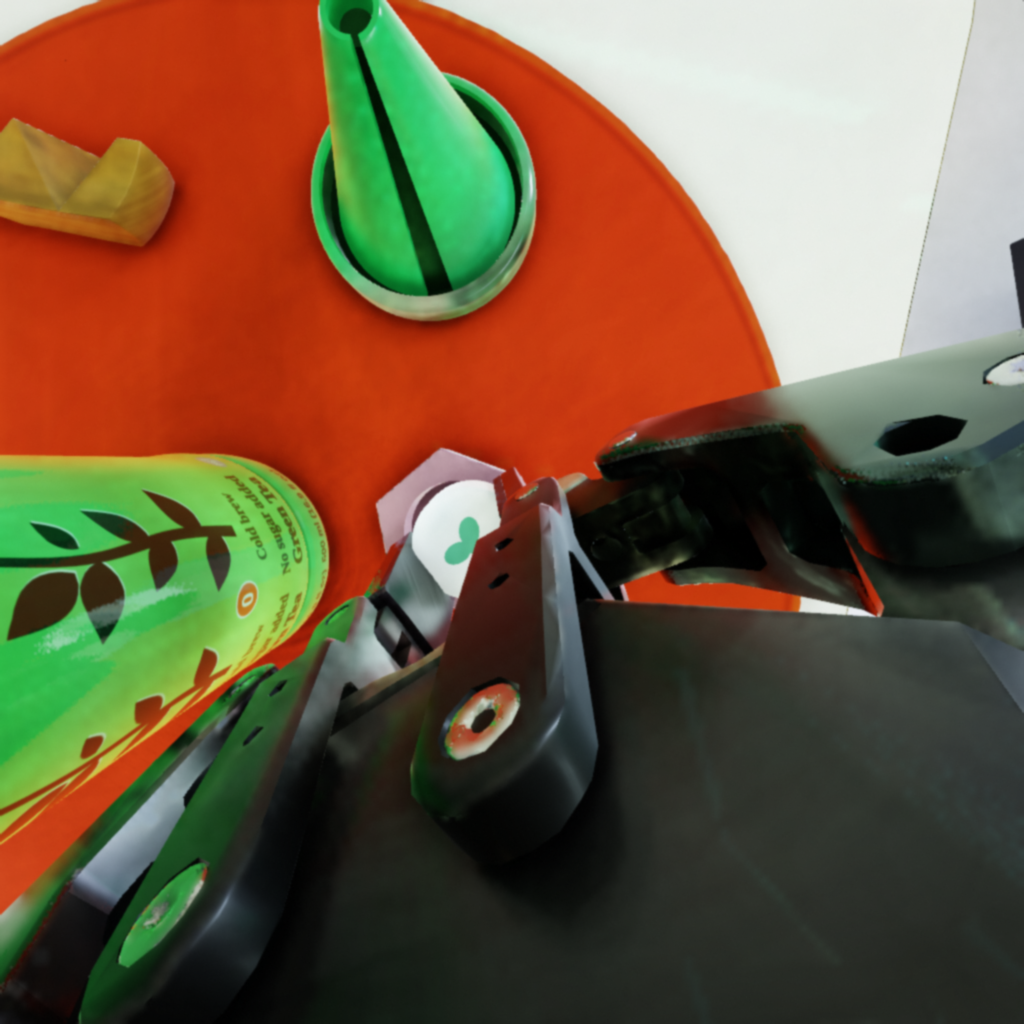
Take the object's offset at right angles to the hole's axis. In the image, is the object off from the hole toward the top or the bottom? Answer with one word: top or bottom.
top

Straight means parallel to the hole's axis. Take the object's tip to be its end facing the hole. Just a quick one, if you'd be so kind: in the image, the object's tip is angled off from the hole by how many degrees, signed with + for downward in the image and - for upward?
-5°

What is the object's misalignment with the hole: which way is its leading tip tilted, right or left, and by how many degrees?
Left, 2 degrees

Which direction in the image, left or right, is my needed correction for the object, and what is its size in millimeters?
Left, 6.7 mm
